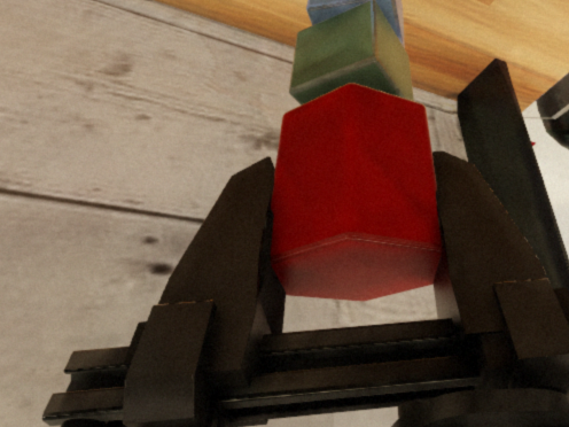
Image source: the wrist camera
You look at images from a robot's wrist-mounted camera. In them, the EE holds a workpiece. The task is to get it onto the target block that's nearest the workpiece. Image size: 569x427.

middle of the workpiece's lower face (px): [357, 131]
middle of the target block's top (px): [354, 105]
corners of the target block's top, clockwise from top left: [286, 94], [377, 57], [417, 115], [336, 143]
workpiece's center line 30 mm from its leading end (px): [361, 234]
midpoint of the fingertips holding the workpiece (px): [355, 185]
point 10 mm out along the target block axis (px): [355, 131]
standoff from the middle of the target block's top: 12.3 mm
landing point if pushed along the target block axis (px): [356, 99]
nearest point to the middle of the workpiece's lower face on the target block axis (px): [355, 137]

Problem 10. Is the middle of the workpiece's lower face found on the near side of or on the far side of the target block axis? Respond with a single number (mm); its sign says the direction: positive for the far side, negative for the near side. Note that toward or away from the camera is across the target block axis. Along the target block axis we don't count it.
-2.8

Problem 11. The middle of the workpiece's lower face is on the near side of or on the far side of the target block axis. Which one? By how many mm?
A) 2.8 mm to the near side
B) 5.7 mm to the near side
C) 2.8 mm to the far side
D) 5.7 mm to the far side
A
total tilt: 1.2°
